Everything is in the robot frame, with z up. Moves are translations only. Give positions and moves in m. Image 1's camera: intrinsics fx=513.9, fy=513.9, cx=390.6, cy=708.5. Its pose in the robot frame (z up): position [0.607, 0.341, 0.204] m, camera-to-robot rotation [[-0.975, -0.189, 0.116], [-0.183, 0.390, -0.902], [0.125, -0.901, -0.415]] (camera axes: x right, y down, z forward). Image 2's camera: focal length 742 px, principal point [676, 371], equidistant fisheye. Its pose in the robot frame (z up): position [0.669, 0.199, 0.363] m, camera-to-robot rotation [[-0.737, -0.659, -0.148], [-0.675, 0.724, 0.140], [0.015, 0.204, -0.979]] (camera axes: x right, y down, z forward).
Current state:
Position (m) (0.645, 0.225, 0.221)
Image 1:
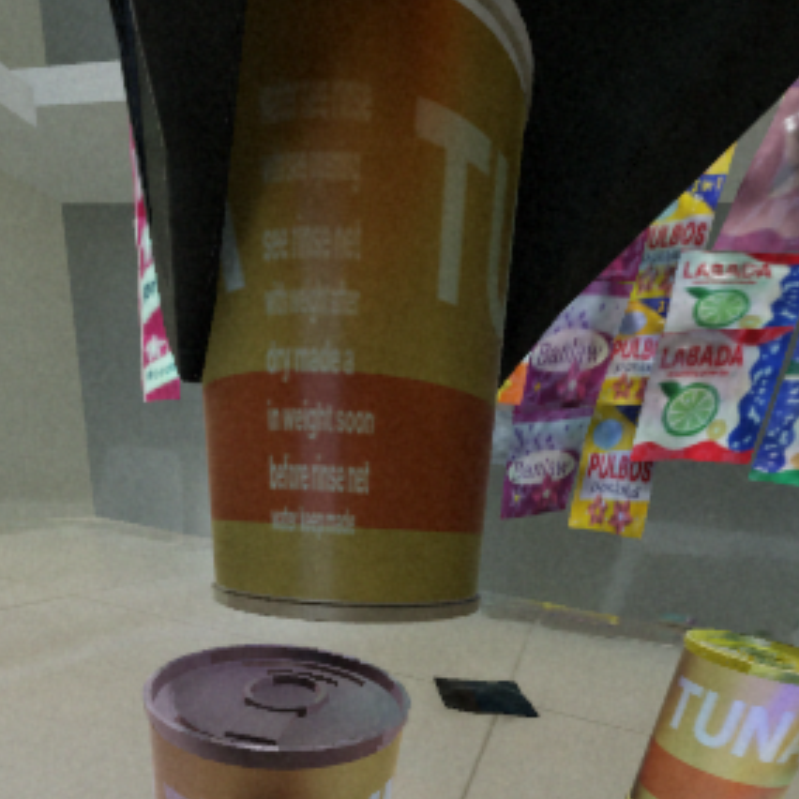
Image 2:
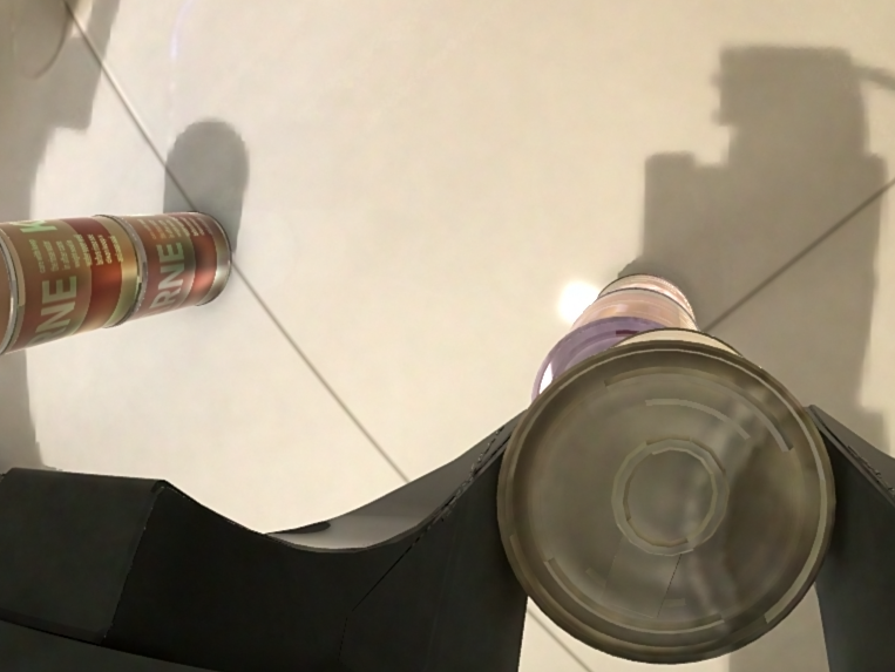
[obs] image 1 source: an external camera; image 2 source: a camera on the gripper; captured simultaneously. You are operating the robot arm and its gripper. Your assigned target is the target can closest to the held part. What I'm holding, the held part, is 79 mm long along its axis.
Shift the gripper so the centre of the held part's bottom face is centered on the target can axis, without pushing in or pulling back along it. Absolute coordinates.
(0.655, 0.233, 0.221)
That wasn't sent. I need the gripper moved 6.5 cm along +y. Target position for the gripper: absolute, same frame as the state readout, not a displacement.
(0.645, 0.290, 0.221)
